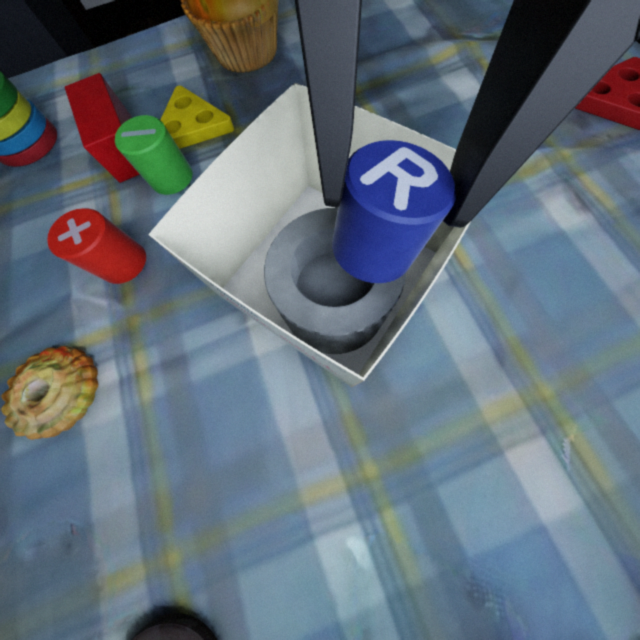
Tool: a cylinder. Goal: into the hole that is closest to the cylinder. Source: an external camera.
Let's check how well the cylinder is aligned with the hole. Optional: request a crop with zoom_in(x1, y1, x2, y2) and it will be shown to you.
zoom_in(280, 150, 550, 420)
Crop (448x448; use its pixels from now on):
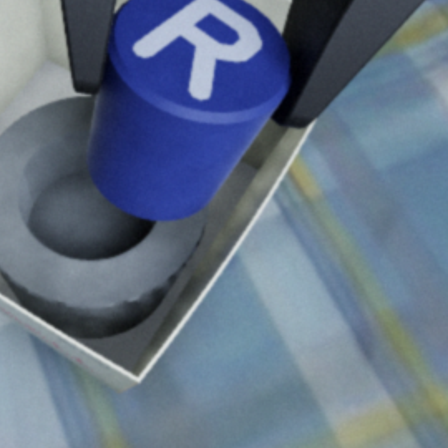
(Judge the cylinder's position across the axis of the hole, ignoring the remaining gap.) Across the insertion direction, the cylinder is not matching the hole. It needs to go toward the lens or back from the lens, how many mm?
Toward the lens, 4.9 mm.
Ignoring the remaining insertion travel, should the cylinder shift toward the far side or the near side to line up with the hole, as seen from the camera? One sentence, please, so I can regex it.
It should shift toward the near side.
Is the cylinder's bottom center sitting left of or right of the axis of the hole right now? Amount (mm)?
right, 12.7 mm
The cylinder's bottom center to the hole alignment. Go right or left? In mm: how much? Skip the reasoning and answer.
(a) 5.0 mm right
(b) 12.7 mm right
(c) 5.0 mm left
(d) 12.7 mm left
d
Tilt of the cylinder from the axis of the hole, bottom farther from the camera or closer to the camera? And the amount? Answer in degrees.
closer, 6 deg
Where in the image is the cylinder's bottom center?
(152, 165)
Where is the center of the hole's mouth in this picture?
(89, 192)
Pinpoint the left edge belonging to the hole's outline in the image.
(18, 184)
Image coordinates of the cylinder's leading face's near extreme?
(147, 223)
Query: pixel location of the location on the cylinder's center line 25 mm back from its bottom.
(194, 64)
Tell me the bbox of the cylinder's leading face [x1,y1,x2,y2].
[85, 113, 217, 223]
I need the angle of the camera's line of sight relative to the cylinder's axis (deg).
40 deg
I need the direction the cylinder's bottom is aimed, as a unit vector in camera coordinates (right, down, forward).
[-0.07, 0.37, 0.93]
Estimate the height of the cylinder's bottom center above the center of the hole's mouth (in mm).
5.6 mm
